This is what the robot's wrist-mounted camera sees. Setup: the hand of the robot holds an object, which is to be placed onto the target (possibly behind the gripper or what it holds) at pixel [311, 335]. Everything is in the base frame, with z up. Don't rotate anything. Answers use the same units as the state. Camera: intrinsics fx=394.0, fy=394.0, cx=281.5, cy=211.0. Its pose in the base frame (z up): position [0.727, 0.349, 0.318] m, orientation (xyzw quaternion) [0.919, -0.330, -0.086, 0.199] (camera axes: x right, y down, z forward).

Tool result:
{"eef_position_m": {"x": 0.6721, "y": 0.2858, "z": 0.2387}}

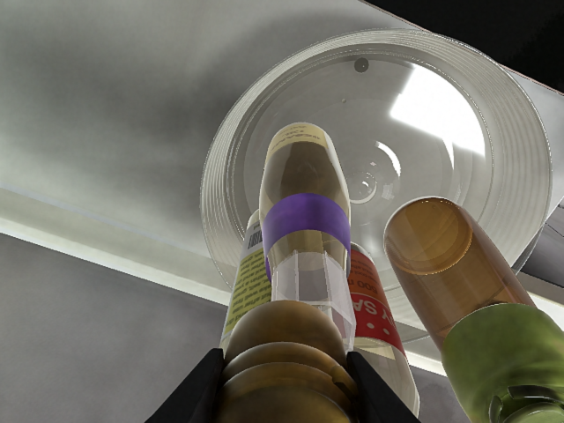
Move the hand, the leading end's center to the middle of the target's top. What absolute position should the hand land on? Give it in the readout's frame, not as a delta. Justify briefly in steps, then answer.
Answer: Now at {"x": 0.6721, "y": 0.2858, "z": 0.2387}
Move by {"x": 0.0057, "y": -0.0056, "z": -0.0067}
x: 0.6721 + 0.0057 = 0.6778
y: 0.2858 - 0.0056 = 0.2802
z: 0.2387 - 0.0067 = 0.2320
Final answer: {"x": 0.6778, "y": 0.2802, "z": 0.2320}
